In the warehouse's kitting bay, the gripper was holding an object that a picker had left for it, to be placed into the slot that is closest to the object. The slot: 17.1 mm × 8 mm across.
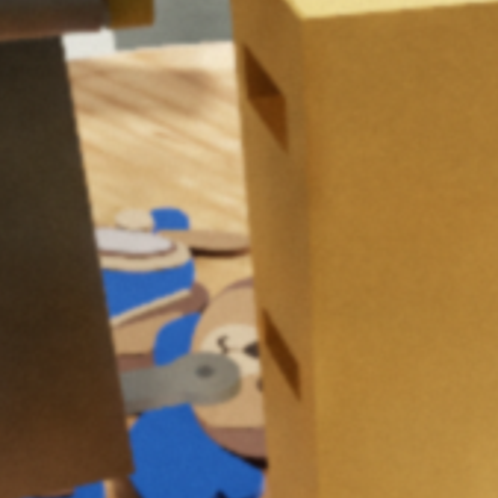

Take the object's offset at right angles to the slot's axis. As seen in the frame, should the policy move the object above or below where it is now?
Above

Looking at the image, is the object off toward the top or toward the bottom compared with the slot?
It's off toward the bottom of the image.

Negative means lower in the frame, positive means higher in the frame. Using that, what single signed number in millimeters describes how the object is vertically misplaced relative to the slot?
-1 mm
